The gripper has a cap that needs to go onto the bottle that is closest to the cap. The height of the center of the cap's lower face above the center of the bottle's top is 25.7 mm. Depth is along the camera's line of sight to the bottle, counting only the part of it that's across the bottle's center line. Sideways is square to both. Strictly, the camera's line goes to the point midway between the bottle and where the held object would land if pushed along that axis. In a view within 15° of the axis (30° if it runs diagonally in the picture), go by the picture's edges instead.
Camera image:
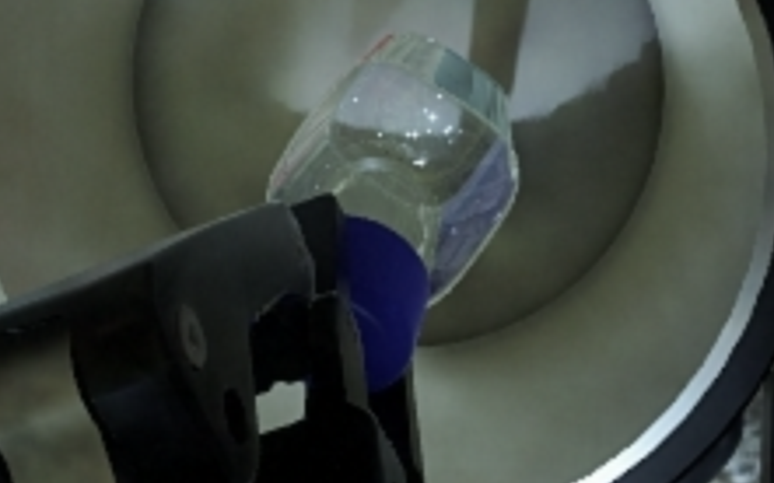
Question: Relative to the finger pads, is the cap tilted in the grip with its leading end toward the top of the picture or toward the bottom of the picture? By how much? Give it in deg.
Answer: Unclear from this view: somewhere between 14° up and 43° down. A closer look or another angle would help.

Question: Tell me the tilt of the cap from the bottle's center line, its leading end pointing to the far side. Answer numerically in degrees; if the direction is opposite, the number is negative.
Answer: -22

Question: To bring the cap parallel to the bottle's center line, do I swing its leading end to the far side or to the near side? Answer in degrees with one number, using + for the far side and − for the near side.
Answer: 22
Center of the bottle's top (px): [369, 237]
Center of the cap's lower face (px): [354, 275]
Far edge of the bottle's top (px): [349, 286]
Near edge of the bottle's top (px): [389, 188]
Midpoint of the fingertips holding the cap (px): [327, 290]
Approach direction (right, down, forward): [0.18, -0.10, 0.98]
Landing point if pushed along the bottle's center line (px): [369, 238]
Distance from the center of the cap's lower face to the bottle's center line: 0.2 mm
